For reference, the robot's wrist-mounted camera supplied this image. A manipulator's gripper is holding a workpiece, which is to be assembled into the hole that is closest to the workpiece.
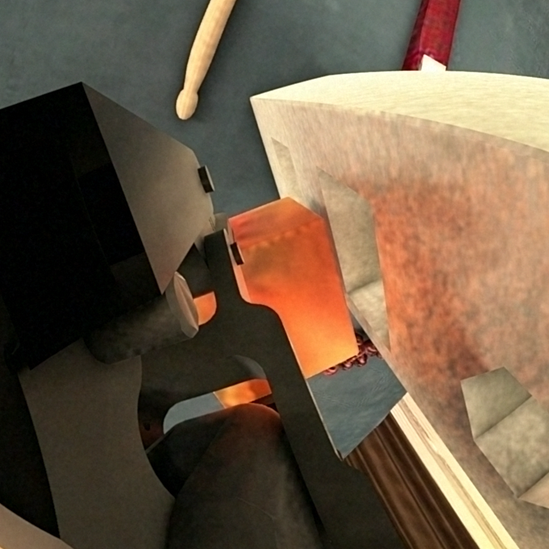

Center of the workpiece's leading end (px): x=325, y=273
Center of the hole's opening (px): x=355, y=261
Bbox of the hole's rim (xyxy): [315, 165, 391, 354]
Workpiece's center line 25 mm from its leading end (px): x=265, y=300
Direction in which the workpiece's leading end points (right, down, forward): [0.90, -0.38, 0.24]

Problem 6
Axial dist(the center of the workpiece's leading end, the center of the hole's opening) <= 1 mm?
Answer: No
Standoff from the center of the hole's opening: 8.8 mm
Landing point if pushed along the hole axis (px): x=345, y=264

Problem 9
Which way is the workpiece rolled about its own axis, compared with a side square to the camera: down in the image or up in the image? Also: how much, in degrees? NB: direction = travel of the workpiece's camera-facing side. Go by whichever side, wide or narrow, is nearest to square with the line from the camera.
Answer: Down, 31.2 deg

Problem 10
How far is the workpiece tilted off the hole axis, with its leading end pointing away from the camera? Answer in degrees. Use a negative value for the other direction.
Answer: 4.5

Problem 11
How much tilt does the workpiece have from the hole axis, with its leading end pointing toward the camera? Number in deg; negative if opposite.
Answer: -4.5

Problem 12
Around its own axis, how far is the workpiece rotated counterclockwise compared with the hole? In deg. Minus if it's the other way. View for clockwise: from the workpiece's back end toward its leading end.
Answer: 6.7

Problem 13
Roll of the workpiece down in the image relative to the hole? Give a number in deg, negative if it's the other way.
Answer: -6.7

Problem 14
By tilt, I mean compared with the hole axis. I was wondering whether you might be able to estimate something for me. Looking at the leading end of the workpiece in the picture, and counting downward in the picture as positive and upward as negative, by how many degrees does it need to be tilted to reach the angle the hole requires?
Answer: +1.6°

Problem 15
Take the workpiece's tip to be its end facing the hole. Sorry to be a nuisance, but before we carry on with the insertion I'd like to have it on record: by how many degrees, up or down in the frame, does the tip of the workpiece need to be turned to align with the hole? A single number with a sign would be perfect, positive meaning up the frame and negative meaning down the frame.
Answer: -1.6°

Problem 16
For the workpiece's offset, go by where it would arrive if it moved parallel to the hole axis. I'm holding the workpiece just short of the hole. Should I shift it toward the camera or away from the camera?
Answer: I should shift it toward the camera.

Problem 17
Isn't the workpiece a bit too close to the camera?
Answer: No
